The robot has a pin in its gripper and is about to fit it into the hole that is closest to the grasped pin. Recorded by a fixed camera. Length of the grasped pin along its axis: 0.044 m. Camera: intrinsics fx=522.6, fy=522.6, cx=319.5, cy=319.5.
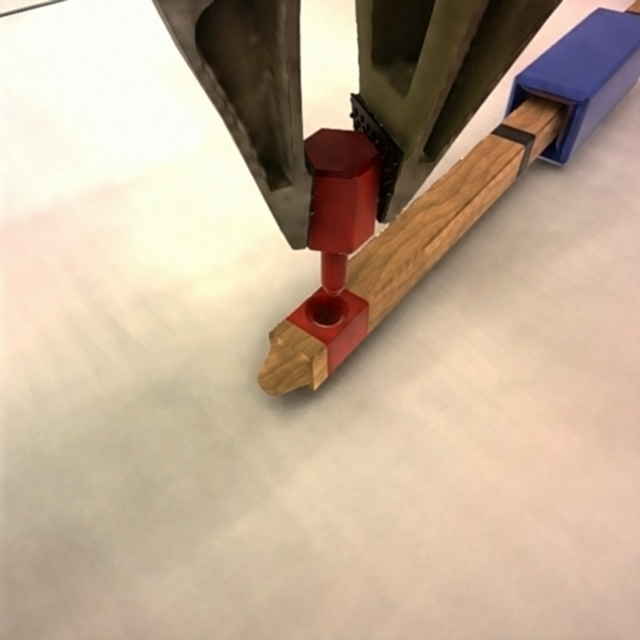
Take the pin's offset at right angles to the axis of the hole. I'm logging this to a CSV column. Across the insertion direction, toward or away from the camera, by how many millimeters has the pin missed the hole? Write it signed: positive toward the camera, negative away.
2.6
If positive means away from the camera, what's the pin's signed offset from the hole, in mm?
-2.6 mm
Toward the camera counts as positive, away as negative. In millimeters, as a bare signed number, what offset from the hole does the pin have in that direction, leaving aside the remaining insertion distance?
2.6
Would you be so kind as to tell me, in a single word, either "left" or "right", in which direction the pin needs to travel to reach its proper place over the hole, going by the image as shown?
left
